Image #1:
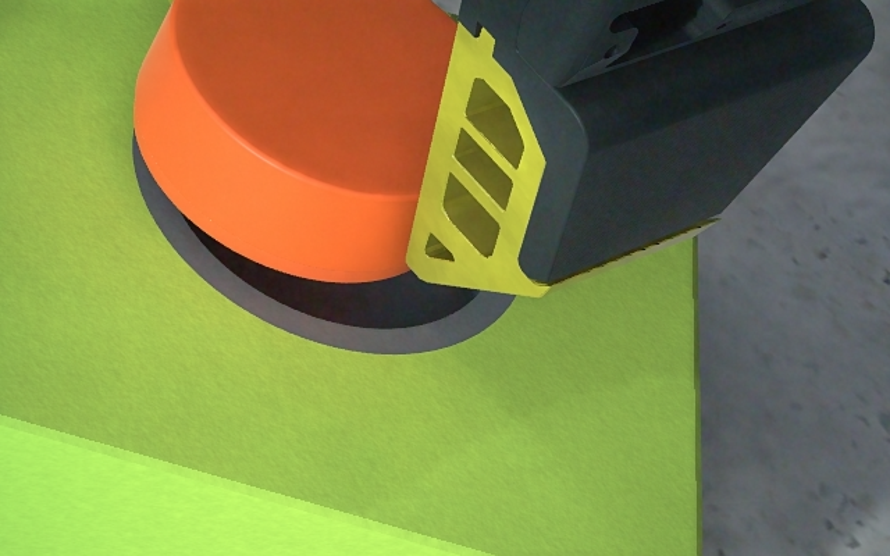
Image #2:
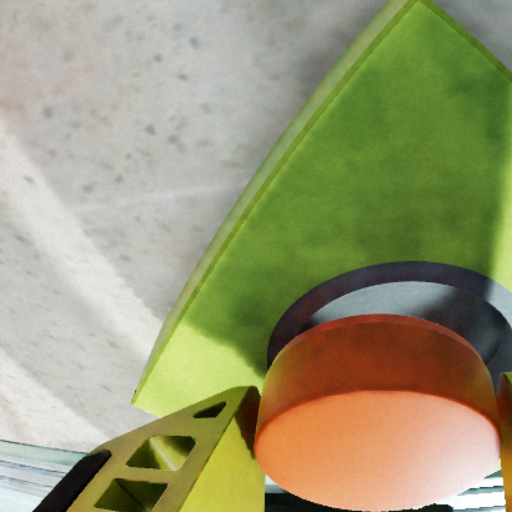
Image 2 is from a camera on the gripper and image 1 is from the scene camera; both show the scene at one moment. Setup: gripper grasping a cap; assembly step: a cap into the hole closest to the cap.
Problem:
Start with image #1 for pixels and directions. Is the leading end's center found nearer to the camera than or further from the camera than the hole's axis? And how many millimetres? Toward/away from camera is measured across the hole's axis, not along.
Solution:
0.2 mm further

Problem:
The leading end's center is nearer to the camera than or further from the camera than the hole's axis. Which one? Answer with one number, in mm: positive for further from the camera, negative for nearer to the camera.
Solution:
0.2

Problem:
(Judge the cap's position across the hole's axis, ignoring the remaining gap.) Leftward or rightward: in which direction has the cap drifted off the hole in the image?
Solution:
Leftward

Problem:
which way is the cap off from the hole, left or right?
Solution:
left

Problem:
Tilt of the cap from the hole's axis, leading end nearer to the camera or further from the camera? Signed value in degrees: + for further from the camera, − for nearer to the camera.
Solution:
-1

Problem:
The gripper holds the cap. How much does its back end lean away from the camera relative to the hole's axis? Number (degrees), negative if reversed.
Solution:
1
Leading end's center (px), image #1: [296, 154]
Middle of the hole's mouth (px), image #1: [334, 191]
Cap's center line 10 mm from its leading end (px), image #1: [320, 106]
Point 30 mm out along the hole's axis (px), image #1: [406, 48]
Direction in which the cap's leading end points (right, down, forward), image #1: [-0.37, 0.65, 0.66]
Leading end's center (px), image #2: [377, 395]
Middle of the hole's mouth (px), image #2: [403, 372]
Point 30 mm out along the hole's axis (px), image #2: [412, 496]
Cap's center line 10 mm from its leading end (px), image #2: [378, 431]
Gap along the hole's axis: 3.0 mm
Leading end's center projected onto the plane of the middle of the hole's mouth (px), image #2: [377, 384]
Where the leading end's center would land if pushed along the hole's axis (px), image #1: [290, 168]

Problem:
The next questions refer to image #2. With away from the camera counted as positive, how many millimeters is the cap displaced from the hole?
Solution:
3.8 mm
